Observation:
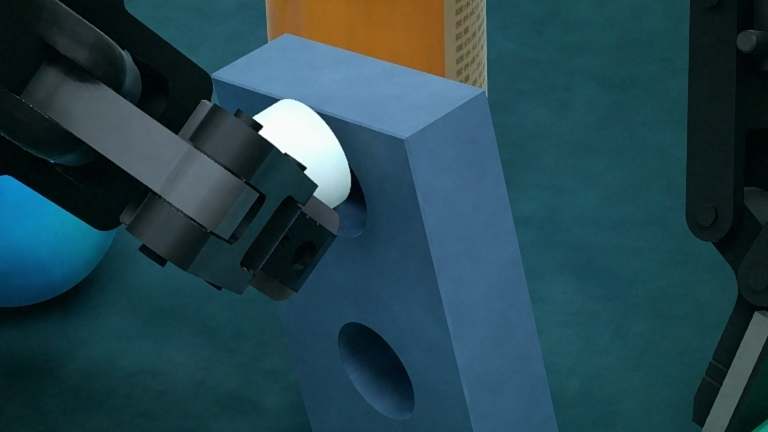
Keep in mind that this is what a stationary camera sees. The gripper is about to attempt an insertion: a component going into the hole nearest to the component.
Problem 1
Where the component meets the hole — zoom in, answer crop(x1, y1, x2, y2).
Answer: crop(170, 0, 510, 340)
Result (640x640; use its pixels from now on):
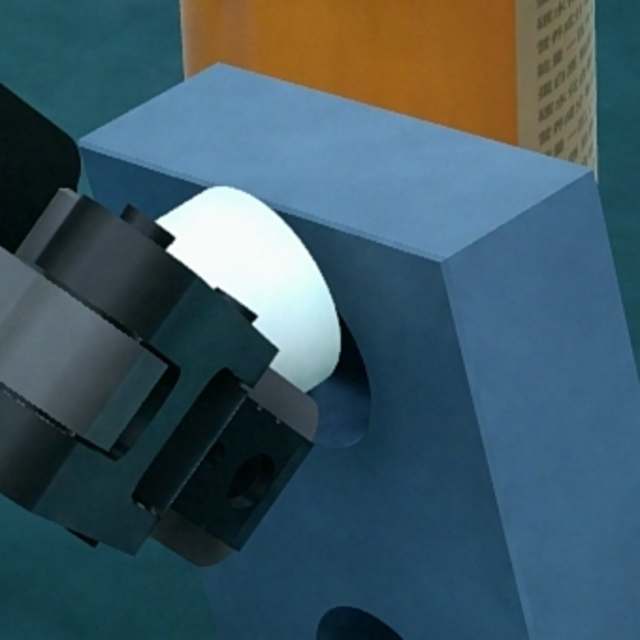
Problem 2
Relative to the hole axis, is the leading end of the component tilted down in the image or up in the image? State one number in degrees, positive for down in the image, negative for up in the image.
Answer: -1
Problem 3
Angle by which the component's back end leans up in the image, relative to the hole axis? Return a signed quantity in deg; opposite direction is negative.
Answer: -1
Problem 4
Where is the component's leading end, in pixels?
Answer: (265, 285)
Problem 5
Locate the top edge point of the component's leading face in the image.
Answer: (205, 190)
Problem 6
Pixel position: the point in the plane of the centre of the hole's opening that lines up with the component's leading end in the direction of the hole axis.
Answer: (308, 259)
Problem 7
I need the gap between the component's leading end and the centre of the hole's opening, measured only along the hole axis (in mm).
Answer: 6 mm
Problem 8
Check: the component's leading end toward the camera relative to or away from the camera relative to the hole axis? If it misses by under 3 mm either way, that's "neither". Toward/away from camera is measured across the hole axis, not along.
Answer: toward
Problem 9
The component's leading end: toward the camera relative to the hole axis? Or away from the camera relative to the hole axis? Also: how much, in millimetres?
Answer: toward, 13 mm
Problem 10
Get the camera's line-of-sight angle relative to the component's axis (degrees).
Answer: 61°
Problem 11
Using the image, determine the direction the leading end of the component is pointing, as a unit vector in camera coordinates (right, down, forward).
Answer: [0.72, -0.49, 0.49]
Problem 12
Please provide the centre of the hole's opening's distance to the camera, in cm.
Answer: 44.7 cm
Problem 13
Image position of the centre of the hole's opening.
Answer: (295, 348)
